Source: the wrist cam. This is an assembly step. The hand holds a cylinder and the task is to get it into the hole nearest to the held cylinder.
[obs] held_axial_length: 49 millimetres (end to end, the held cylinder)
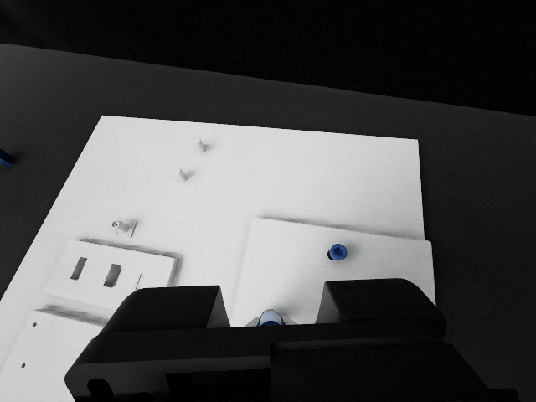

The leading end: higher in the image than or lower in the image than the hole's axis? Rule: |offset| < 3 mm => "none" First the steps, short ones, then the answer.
Leading end at (270, 321), hole at (270, 321)
Gap along the axis ≈ 1.2 mm
Pushed straight in, it lands at (270, 321)
Its miss has a component of 0.2 px up in the image
Scale that way ≈ 1.45 px/mm
Offset = 0.2 / 1.45 = 0.1 mm
Final answer: none
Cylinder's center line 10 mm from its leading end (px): (270, 323)
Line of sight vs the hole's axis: 8 deg
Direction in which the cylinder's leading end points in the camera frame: [0.01, 0.33, 0.94]
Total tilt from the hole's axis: 6 deg
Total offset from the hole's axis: 0.5 mm
